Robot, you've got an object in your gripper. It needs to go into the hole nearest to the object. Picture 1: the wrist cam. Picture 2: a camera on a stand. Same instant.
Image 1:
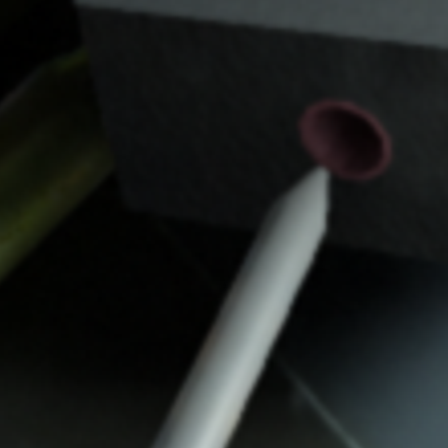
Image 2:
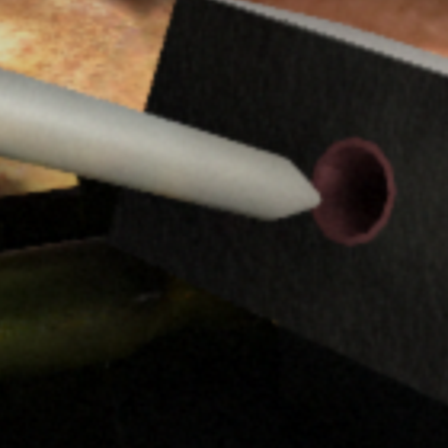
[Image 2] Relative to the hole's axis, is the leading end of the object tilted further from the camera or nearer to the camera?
Further

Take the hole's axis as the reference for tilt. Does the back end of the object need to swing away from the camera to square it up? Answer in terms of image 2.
Yes

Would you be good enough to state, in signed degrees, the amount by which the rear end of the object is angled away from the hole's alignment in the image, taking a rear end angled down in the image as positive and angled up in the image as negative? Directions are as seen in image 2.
-5°

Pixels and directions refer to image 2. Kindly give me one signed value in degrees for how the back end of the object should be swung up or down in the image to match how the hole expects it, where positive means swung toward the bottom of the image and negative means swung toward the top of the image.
+5°

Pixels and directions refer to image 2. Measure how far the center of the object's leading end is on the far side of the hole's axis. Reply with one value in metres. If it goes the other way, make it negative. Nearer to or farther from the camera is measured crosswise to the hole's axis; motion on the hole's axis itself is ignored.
0.001
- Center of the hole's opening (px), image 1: (345, 140)
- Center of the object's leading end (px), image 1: (319, 174)
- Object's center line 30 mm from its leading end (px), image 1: (228, 358)
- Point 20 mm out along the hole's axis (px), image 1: (255, 277)
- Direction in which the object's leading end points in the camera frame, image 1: [0.39, -0.68, 0.62]
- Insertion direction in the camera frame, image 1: [0.50, -0.74, 0.44]
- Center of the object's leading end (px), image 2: (312, 199)
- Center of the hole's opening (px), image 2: (351, 191)
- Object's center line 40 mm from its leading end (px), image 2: (51, 121)
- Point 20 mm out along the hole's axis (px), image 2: (202, 176)
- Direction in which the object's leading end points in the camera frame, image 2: [0.38, 0.23, 0.89]
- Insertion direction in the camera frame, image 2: [0.57, 0.15, 0.81]
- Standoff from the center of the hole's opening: 0.004 m
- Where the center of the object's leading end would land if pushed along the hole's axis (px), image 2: (337, 201)
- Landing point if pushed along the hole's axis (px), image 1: (335, 150)

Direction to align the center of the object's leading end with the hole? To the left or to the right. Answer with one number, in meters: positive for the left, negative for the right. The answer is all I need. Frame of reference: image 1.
0.000

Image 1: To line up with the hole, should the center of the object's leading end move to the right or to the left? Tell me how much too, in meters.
0.000 m

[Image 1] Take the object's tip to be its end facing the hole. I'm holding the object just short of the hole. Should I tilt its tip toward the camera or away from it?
Toward the camera.

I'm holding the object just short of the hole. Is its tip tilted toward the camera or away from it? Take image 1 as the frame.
Away from the camera.
